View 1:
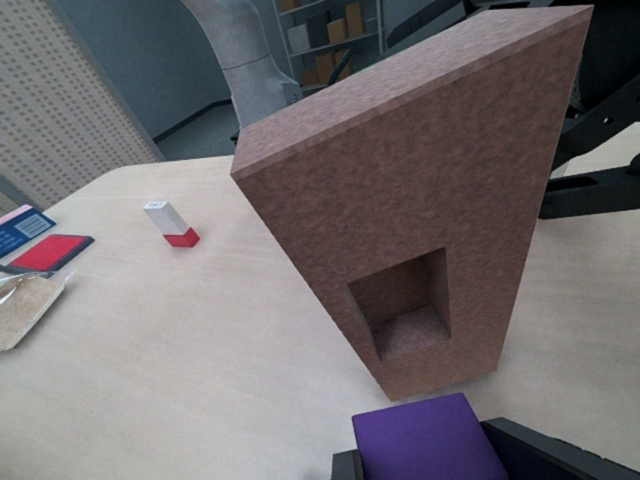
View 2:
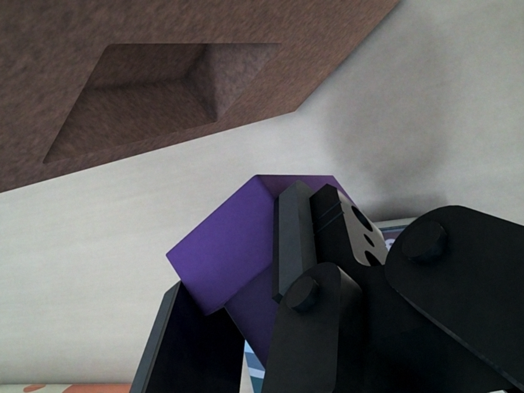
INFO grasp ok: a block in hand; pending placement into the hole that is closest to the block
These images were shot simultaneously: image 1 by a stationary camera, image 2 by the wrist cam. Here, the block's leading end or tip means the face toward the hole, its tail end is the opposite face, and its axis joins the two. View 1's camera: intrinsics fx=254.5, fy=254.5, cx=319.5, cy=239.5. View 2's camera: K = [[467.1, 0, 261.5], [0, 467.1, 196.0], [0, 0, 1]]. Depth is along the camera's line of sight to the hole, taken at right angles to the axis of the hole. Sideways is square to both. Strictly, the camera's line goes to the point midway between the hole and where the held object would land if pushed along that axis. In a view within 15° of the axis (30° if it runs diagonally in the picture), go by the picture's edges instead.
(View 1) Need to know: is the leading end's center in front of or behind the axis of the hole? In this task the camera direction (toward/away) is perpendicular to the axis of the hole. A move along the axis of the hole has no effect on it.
Behind
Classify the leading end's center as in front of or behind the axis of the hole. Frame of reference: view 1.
Behind
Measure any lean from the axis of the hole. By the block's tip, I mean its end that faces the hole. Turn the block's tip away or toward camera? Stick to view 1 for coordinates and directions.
toward
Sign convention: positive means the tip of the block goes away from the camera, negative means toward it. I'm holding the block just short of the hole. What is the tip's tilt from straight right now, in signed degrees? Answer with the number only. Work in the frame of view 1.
7
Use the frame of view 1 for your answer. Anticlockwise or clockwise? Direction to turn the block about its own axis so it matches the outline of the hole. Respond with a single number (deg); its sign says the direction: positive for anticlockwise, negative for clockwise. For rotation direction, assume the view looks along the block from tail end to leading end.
13
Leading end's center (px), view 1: [403, 443]
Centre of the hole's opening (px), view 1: [405, 317]
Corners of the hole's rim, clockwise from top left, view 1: [337, 286], [445, 245], [451, 338], [380, 361]
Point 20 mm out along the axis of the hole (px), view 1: [431, 373]
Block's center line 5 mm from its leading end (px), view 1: [409, 461]
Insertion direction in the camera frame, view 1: [-0.16, -0.64, 0.75]
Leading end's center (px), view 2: [262, 208]
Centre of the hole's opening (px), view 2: [179, 94]
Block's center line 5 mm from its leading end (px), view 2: [272, 222]
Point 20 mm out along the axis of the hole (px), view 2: [230, 157]
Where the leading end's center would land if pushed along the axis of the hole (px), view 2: [197, 127]
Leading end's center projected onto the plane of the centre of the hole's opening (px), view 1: [374, 354]
